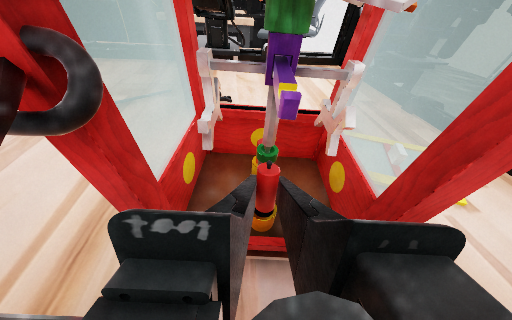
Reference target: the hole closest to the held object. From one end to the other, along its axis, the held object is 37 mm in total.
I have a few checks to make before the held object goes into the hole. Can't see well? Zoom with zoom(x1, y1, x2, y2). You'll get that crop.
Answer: zoom(210, 150, 310, 250)
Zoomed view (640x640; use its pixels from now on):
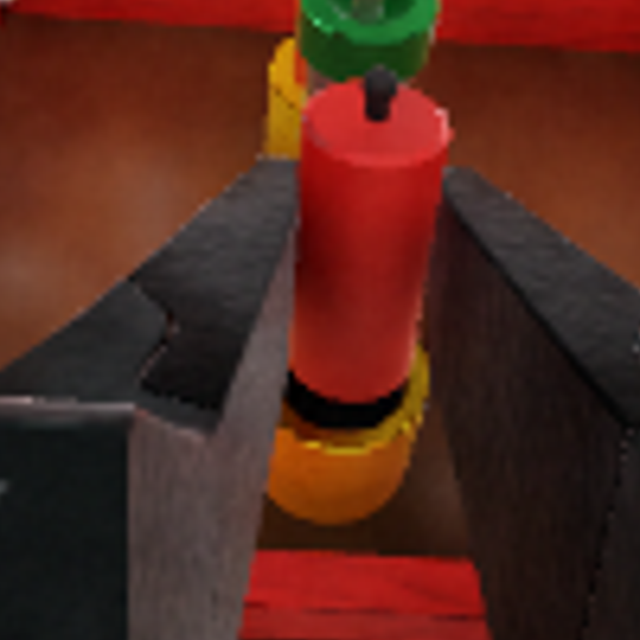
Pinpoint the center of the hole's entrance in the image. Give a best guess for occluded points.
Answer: (340, 367)
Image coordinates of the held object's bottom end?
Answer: (348, 355)
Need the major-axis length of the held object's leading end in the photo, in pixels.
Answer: 128 px
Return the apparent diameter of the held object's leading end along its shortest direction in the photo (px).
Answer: 96 px
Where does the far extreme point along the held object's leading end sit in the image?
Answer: (356, 310)
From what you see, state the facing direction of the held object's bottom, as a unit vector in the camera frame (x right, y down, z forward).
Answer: [-0.06, 0.85, 0.53]
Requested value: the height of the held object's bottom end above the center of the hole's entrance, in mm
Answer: 4.2 mm
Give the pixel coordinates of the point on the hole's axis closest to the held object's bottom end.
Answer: (344, 347)
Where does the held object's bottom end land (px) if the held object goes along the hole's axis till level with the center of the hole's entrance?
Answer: (344, 375)
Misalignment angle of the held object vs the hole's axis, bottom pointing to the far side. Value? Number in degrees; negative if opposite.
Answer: -12
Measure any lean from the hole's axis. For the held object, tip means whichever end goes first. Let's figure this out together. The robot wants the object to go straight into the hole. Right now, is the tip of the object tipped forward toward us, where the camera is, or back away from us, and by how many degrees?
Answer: Forward toward us, 12 degrees.
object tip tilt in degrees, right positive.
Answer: 2
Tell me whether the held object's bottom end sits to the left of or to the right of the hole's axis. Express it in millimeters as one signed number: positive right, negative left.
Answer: +0.6
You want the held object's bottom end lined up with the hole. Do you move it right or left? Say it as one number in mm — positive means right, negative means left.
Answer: -0.6
